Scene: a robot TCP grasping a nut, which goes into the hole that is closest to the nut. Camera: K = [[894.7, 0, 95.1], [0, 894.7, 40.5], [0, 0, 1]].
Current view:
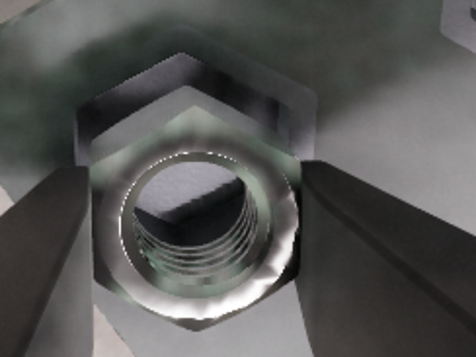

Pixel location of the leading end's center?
(186, 187)
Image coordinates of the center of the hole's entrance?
(180, 161)
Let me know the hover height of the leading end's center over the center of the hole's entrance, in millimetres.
5.7
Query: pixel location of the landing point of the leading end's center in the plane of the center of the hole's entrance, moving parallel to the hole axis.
(182, 162)
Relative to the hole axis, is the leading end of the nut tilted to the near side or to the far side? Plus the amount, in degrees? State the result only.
15 degrees to the far side
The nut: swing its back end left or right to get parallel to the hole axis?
left
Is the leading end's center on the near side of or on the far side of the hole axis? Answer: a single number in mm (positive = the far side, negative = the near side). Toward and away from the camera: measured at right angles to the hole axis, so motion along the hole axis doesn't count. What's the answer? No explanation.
0.2
